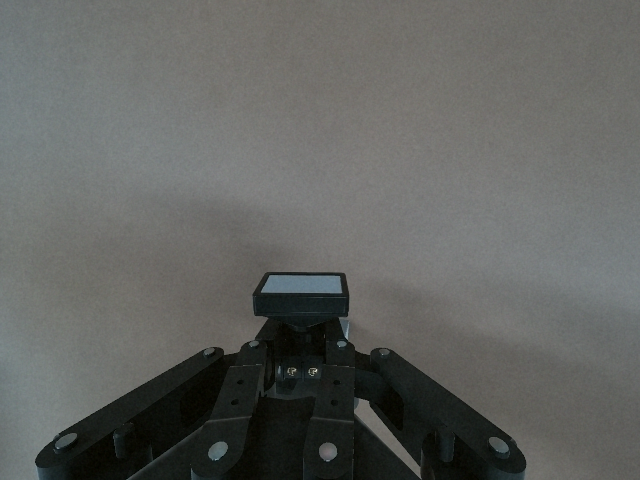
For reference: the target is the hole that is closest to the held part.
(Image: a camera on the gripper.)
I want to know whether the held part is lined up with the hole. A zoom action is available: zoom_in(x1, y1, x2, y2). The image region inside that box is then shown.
zoom_in(220, 200, 430, 410)
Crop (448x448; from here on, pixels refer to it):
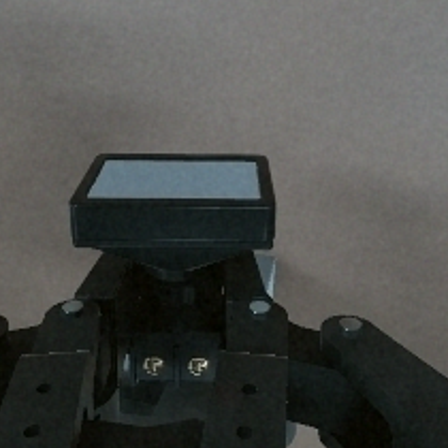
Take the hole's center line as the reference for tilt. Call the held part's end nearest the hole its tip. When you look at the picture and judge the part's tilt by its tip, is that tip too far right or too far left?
The tip is too far right.
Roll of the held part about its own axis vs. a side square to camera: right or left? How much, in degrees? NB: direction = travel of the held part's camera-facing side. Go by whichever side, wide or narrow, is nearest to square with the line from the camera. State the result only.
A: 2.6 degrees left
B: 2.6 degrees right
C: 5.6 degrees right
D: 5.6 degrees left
D
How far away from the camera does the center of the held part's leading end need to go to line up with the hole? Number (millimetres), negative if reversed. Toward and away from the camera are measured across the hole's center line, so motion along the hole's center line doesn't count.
-2.5
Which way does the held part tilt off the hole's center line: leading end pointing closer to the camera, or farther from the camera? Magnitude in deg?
farther, 12.0 degrees
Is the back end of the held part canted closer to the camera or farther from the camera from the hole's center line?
closer
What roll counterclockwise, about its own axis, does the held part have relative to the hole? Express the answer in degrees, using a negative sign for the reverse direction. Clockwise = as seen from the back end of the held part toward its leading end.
10.5
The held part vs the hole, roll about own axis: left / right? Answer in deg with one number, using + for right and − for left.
10.5
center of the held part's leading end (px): (180, 357)
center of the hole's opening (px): (116, 378)
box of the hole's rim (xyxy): [48, 346, 176, 419]
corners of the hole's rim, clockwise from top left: (90, 346), (176, 363), (149, 419), (48, 396)
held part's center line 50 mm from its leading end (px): (177, 206)
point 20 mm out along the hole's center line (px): (121, 312)
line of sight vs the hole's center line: 58.3 degrees
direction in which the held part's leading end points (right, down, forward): [0.00, 0.96, 0.26]
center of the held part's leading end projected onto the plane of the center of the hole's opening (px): (179, 376)
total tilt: 13.2 degrees
